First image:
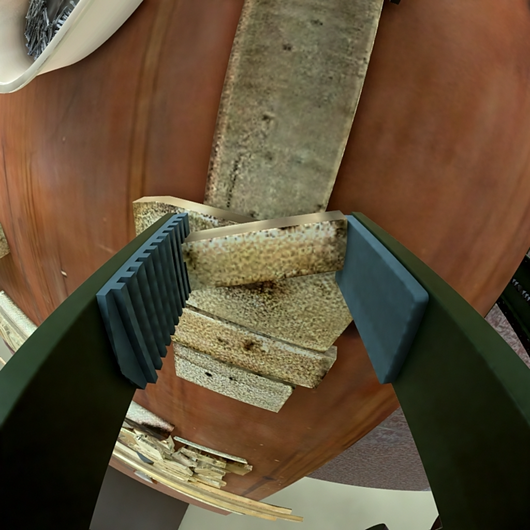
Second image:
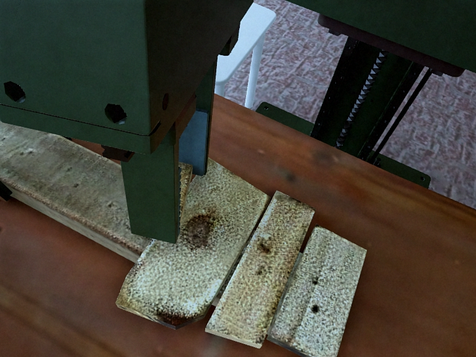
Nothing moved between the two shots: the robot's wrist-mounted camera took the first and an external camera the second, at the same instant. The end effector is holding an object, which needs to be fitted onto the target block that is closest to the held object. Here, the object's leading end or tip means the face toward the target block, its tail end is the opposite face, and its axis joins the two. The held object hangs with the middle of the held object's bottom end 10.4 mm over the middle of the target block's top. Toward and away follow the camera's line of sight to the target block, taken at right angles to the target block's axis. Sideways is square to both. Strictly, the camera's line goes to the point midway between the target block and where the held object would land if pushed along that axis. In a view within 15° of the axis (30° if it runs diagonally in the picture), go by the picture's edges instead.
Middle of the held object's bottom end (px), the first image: x=263, y=244
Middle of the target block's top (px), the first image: x=238, y=278
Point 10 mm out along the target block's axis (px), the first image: x=229, y=292
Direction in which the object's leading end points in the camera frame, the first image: [-0.01, -0.47, 0.88]
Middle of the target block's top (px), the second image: x=199, y=236
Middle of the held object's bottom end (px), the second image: x=171, y=199
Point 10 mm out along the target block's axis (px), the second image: x=199, y=228
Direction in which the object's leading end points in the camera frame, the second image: [-0.14, 0.75, 0.64]
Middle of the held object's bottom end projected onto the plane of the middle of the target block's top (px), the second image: x=172, y=208
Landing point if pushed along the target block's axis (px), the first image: x=271, y=232
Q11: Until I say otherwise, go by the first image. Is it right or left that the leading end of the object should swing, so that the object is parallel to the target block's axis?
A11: Right
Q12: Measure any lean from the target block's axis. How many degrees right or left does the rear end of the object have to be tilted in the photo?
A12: 12.5° left.
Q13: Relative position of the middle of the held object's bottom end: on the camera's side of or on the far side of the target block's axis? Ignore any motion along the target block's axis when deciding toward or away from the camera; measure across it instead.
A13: Camera's side
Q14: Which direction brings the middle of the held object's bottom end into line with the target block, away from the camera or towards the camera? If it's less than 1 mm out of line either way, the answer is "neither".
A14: Away
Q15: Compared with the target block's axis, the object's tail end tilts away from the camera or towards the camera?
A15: Towards
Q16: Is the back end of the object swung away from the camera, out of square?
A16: No
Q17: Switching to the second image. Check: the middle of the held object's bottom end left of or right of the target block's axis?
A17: Left
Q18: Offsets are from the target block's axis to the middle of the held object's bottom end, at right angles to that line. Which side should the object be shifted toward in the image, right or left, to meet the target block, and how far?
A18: Right, 15 mm
